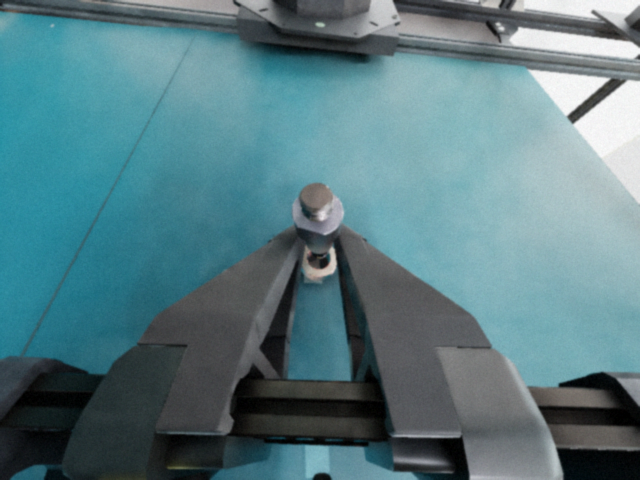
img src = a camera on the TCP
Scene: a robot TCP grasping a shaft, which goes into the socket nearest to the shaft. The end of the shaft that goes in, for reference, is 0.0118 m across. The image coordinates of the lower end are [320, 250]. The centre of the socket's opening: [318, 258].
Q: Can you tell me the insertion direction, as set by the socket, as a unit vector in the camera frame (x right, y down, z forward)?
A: [-0.09, 0.44, 0.89]
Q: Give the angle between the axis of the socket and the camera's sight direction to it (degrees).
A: 22 deg
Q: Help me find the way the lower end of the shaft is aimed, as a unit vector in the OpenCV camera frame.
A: [0.02, 0.31, 0.95]
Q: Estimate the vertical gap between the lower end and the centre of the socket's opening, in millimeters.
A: 7 mm
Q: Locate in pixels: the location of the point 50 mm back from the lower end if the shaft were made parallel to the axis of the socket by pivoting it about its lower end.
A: [331, 202]
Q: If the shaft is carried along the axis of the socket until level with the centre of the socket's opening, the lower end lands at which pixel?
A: [319, 254]
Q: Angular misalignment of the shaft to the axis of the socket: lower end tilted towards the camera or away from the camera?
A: Away
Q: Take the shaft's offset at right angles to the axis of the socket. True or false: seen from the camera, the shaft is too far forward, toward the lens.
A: False
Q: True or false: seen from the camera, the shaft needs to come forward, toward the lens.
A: True
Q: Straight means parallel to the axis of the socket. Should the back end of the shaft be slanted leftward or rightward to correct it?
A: It should be slanted rightward.
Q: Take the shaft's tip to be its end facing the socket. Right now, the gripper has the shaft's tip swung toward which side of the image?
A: Right
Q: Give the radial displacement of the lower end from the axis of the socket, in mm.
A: 2 mm
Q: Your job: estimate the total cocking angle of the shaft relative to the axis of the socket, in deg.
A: 10 deg
